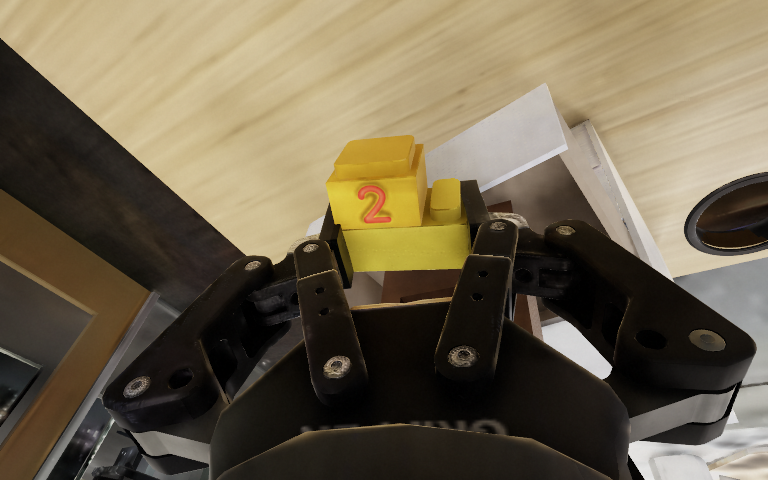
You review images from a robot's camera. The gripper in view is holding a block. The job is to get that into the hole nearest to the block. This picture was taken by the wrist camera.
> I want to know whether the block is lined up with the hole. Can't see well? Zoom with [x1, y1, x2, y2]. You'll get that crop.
[280, 60, 580, 360]
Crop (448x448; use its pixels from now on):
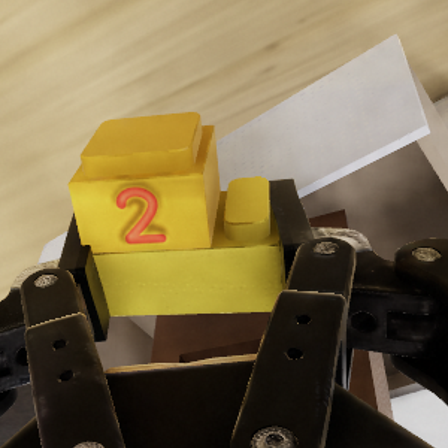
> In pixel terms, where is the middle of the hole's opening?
(248, 384)
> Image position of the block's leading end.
(194, 280)
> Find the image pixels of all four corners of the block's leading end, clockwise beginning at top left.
(122, 255), (281, 247), (284, 312), (98, 317)
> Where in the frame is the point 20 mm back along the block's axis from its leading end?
(185, 215)
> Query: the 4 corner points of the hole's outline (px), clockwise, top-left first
(179, 354), (324, 326), (334, 420), (170, 443)
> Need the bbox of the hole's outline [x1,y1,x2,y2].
[170, 326, 334, 443]
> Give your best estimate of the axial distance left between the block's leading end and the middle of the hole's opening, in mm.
43.5 mm
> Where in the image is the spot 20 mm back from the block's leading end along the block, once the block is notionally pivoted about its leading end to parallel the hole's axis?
(165, 228)
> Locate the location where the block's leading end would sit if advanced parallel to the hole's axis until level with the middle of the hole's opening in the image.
(246, 371)
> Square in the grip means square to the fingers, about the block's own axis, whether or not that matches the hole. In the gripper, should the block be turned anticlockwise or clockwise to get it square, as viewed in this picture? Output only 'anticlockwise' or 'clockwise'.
anticlockwise
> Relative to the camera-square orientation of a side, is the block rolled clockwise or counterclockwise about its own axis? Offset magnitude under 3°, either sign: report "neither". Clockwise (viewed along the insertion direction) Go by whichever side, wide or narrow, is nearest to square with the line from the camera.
Clockwise
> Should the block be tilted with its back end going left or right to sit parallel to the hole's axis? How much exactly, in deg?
Left, 18°
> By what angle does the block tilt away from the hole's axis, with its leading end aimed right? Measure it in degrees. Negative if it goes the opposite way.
-18
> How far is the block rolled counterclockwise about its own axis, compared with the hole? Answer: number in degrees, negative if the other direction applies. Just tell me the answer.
1
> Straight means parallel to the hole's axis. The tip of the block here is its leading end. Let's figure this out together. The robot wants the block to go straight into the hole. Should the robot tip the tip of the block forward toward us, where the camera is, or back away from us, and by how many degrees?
Back away from us, 6 degrees.
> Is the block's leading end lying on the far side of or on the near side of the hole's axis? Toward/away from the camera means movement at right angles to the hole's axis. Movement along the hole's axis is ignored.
Far side
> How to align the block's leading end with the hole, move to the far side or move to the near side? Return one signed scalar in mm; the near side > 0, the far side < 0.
4.8
